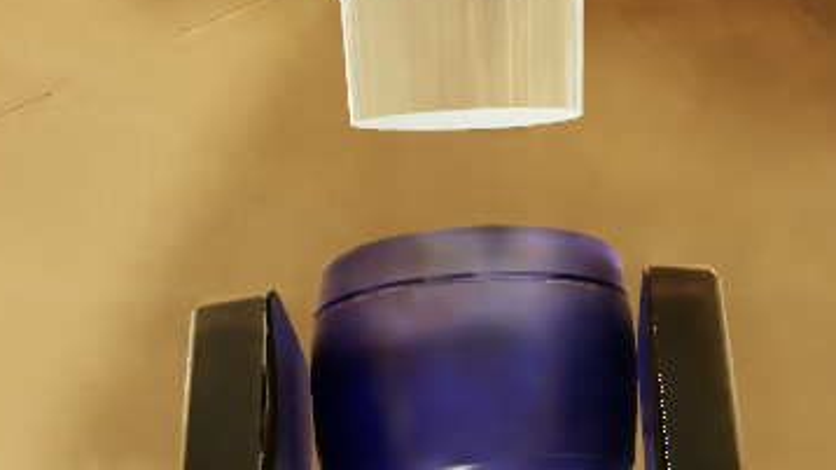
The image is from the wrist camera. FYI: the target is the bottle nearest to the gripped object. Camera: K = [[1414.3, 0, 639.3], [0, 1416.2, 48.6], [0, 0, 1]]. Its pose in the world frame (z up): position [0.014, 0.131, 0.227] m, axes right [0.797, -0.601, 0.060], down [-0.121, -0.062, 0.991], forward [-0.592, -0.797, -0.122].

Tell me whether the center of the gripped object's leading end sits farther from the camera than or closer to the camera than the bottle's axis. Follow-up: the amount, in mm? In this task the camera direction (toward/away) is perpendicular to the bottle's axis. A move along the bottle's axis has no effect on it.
Hard to tell from this view: somewhere between 1.0 mm closer and 12.0 mm farther. I'd look again from closer, or from another side.
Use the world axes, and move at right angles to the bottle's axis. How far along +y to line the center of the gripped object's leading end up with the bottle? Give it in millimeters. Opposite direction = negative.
1.1
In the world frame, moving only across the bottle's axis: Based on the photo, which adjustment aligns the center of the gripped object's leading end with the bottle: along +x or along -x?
+x
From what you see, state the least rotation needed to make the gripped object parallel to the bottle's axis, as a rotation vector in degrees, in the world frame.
[12, -11, 0]
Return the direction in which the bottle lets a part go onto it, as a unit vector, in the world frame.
[0.00, 0.00, -1.00]
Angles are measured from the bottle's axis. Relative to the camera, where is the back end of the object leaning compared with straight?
Toward the camera
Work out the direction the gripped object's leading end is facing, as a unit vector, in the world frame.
[-0.19, -0.20, -0.96]
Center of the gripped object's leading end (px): (471, 266)
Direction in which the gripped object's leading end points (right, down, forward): [-0.09, -0.92, 0.39]
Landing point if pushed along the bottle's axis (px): (465, 122)
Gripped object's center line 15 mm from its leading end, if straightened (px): (478, 421)
